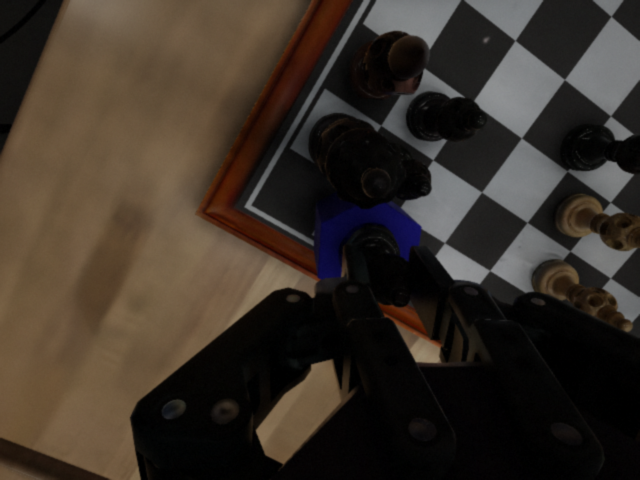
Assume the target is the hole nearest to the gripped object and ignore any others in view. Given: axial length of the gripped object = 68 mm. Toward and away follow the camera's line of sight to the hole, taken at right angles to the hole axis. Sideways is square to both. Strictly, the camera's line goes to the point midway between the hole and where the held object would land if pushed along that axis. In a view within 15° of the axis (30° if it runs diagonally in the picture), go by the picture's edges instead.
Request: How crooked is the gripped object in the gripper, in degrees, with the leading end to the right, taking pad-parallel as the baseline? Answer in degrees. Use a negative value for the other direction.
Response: +1
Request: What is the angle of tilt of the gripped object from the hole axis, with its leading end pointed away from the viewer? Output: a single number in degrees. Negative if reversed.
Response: +7
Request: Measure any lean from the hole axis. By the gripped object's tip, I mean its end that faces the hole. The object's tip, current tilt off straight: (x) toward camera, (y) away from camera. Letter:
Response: y
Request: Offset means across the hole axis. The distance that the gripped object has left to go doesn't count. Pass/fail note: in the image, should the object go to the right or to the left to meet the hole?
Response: To the left
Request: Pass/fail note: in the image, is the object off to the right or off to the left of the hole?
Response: Off to the right
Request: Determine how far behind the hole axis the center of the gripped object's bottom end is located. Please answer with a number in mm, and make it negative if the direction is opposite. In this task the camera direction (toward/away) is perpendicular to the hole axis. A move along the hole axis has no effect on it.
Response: -0.7
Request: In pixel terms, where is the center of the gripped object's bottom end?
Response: [372, 253]
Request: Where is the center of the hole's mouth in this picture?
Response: [369, 252]
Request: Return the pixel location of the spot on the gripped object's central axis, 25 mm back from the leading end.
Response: [380, 266]
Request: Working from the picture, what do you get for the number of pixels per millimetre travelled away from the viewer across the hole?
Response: 1.8
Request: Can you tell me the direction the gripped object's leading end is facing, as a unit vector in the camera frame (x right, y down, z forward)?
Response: [-0.02, -0.19, 0.98]
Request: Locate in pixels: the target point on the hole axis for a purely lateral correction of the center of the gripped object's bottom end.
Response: [370, 255]
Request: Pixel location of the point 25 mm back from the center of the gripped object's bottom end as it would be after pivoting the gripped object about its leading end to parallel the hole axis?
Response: [382, 272]
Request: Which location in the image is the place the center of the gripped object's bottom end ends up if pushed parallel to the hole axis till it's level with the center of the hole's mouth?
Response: [370, 250]
